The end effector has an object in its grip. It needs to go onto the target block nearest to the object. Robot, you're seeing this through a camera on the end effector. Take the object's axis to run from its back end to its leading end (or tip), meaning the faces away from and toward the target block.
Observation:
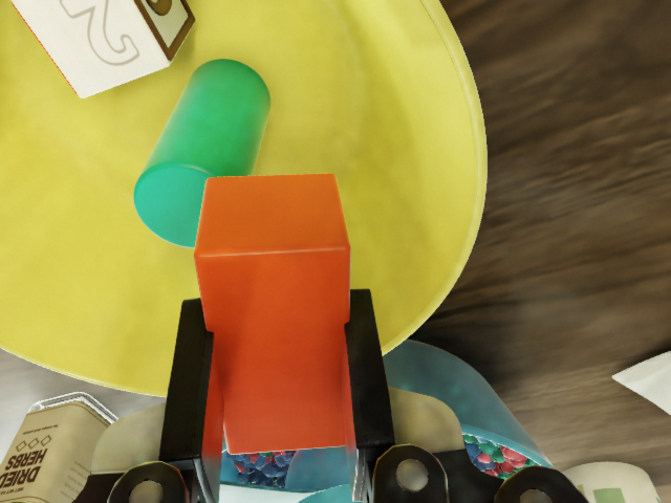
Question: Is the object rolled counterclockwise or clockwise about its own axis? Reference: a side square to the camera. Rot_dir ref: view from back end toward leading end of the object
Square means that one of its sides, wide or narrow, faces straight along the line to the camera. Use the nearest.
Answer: counterclockwise
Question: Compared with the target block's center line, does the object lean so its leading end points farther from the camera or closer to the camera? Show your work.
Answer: Leading end at (278, 278)
20 mm back along its center line: (279, 333)
If it were straight, that would be at (267, 340)
The difference has a component of 8.7 px closer to the camera
At about 2.89 px/mm, that's 8.7 / 2.89 = 3.0 mm
Its back end leans asin(3.0 / 20) = 9° that way, so its leading end points farther from the camera
Answer: farther
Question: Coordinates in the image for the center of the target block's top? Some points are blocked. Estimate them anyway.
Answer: (186, 209)
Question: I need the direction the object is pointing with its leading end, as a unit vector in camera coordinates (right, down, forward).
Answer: [-0.09, -0.58, 0.81]
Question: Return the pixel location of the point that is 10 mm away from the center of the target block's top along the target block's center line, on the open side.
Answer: (176, 234)
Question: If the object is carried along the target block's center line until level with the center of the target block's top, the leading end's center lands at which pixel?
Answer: (285, 240)
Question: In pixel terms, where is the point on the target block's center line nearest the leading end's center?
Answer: (171, 246)
